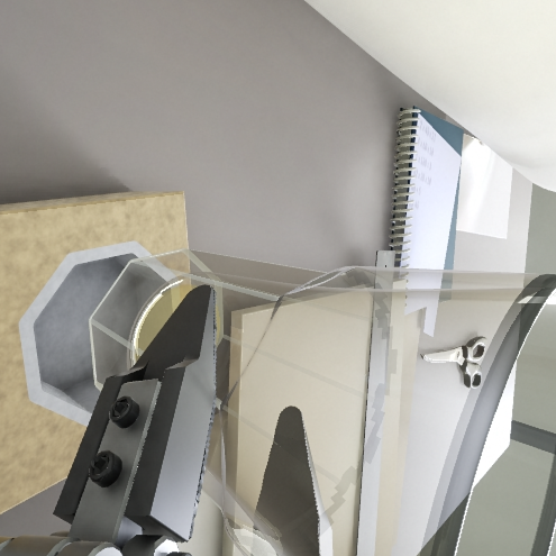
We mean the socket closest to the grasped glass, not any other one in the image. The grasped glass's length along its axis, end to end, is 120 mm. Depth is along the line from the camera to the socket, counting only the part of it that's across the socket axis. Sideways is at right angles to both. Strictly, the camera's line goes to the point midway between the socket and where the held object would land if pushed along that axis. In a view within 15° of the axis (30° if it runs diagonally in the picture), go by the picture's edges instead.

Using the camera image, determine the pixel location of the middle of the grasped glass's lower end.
[161, 327]
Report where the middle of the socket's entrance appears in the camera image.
[112, 331]
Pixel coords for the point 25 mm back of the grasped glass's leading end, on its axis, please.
[202, 347]
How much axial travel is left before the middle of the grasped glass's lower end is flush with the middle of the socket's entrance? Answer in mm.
24.5 mm
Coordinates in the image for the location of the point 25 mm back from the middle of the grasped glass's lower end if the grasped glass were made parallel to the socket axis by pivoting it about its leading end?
[203, 343]
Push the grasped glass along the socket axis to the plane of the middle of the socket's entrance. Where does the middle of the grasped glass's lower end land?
[127, 314]
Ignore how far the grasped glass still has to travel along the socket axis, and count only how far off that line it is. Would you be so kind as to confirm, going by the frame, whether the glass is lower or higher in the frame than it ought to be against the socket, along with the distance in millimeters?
Higher, 8.9 mm
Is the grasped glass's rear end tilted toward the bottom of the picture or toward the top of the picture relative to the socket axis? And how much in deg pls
3 deg down
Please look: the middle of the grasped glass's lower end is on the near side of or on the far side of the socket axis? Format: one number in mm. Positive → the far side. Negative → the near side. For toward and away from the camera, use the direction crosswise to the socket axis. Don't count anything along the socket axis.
3.2
